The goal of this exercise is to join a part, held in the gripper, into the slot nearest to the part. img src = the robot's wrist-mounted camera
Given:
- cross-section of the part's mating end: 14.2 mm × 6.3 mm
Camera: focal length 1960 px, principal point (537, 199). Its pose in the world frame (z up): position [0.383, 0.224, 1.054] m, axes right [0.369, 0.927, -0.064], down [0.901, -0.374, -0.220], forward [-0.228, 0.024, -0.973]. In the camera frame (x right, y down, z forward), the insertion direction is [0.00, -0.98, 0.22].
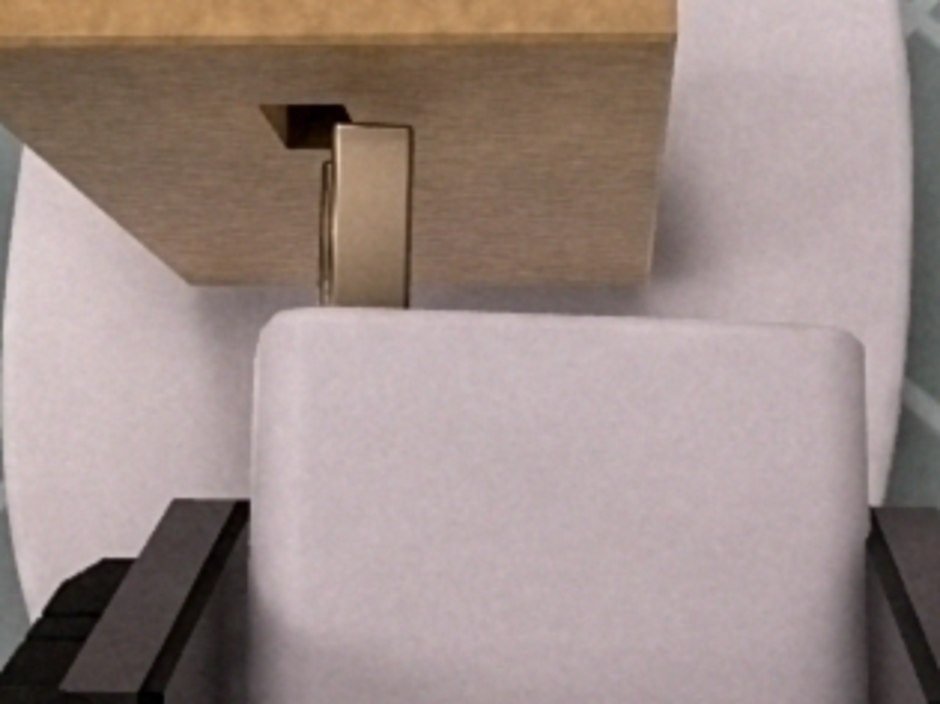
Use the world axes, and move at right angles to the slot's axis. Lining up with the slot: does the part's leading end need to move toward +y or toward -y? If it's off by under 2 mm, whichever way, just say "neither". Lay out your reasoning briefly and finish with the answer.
Move to the right ≈ -4.3 mm, along [0.37, 0.91, -0.17]
Move away from the viewer ≈ 8.7 mm, along [-0.06, -0.16, -0.99]
y: -4.3 × 0.91 + 8.7 × -0.16 = -5.3 mm
So: -y
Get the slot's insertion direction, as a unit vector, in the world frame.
[-0.93, 0.37, 0.00]
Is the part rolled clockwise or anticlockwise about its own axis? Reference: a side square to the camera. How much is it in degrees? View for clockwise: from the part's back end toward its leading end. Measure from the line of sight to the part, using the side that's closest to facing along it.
clockwise, 4°
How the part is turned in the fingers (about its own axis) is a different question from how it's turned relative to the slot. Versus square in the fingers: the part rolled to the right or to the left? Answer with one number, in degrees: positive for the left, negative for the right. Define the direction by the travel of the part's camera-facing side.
-11
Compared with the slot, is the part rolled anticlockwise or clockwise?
clockwise
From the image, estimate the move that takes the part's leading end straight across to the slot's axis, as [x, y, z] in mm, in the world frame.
[-2.1, -5.3, -7.8]
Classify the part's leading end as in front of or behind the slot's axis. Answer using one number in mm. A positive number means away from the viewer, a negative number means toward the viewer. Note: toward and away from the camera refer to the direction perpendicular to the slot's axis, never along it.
-8.7
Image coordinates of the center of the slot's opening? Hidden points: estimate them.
(313, 128)
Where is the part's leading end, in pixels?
(366, 144)
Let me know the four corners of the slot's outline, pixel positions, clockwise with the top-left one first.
(257, 104), (343, 104), (365, 149), (286, 149)
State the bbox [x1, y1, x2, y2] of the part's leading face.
[321, 119, 415, 166]
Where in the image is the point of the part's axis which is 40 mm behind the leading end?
(352, 656)
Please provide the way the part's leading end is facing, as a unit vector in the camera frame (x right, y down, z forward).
[0.01, -0.98, 0.22]
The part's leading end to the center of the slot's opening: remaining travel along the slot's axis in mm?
3.5 mm
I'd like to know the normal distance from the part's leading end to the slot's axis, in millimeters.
9.7 mm
